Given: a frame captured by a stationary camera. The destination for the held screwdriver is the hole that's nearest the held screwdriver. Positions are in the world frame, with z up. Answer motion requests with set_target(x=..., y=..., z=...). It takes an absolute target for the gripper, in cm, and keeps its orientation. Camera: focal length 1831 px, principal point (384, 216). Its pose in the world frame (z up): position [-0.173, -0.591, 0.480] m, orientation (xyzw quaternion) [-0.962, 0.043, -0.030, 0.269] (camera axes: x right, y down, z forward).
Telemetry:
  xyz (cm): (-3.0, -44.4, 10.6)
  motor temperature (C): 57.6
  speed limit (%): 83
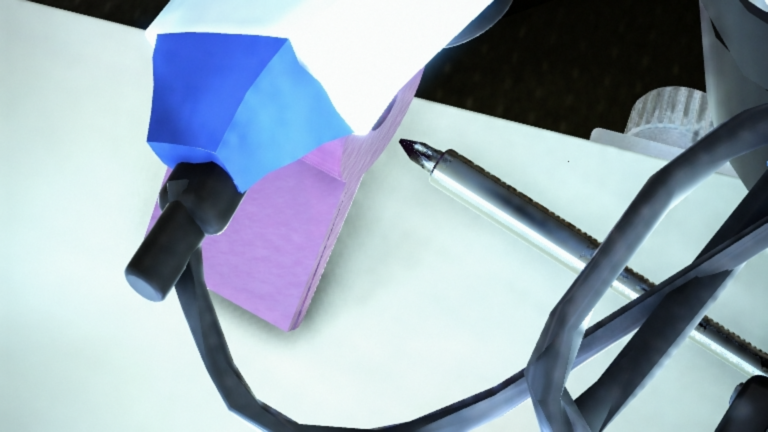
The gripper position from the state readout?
(-3.0, -44.4, 10.6)

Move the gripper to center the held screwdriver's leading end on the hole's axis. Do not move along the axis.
set_target(x=-2.8, y=-44.1, z=11.2)
